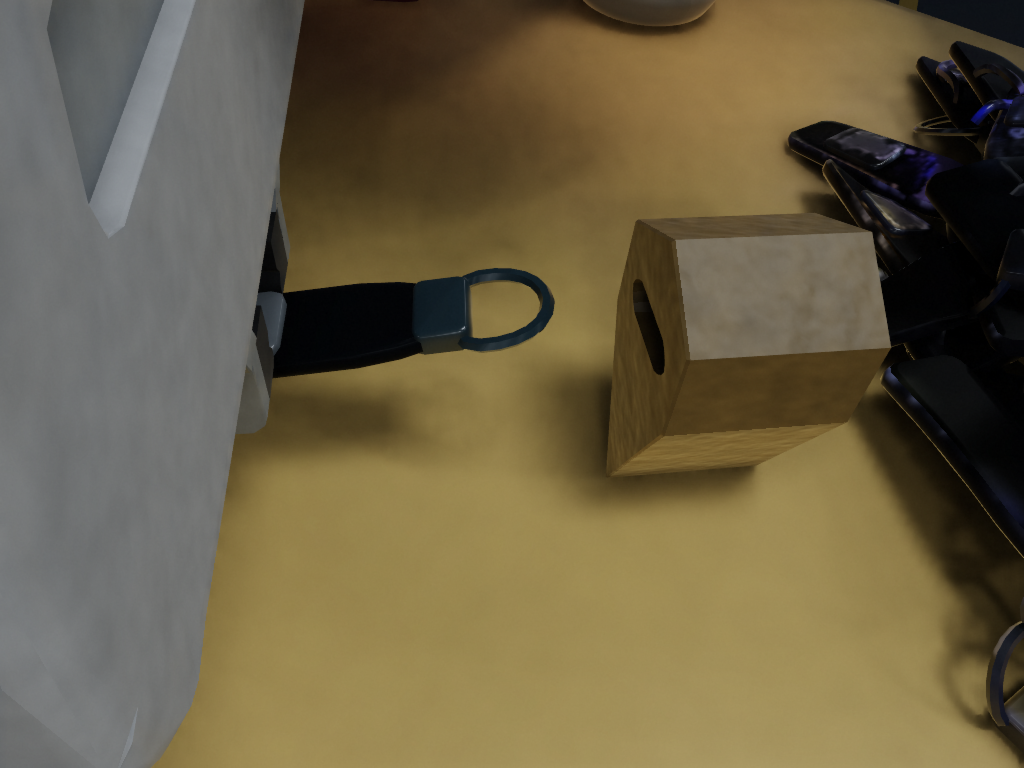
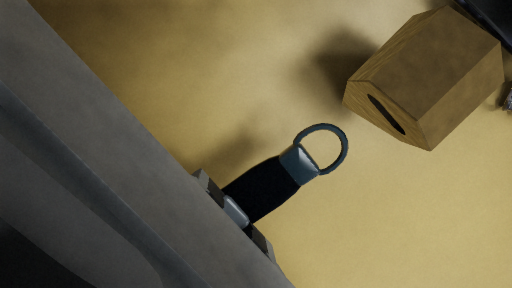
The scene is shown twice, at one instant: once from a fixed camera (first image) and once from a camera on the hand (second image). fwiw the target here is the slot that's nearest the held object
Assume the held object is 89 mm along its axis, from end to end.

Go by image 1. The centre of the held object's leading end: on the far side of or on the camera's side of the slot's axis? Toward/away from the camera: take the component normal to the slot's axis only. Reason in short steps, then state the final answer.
Image 1: leading end at (554, 301), slot at (648, 325)
Image 2: leading end at (344, 132), slot at (386, 114)
Let g be the gap along the axis, d the offset away from image 1's camera, and s the offset downward in image 1
s ≈ -5.5 mm
In image 1 it looks 17.0 mm out along the axis: 0.95 g + 0.31 d + 0.01 s = 17.0
In image 2 it looks -6.2 mm across the axis (down is positive): -0.92 d + 0.38 s = -6.2
Solving: g = 16.5 mm, d = 4.5 mm
Final answer: far side
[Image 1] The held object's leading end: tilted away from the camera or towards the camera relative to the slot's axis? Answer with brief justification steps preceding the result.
If it were straight, the held object would be seen about 78° from end-on
It's seen about 91° from end-on
Its rear end leans 91 - 78 = 13° away from the camera, so its leading end points towards the camera
Final answer: towards
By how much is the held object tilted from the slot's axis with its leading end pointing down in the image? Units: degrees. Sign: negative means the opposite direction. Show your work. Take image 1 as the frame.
Leading end at (554, 301)
50 mm back along its center line: (294, 332)
If it were straight, that would be at (280, 315)
The difference has a component of 17.8 px down in the image
At about 5.43 px/mm, that's 17.8 / 5.43 = 3.3 mm
Its rear end leans asin(3.3 / 50) = 4° that way, so its leading end points up in the image
Final answer: -4
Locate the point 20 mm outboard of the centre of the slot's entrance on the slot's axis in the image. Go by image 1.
(542, 331)
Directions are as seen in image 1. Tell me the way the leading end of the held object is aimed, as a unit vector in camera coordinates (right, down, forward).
[0.99, -0.11, -0.07]
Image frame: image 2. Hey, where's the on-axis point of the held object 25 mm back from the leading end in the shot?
(291, 169)
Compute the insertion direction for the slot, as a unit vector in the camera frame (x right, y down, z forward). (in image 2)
[0.71, -0.70, -0.06]
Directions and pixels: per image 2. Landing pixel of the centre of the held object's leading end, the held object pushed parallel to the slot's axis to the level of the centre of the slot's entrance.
(375, 102)
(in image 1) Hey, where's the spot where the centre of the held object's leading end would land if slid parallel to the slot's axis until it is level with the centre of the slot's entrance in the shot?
(639, 296)
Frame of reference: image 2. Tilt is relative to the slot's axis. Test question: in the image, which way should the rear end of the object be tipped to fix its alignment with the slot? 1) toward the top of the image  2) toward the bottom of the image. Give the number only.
2
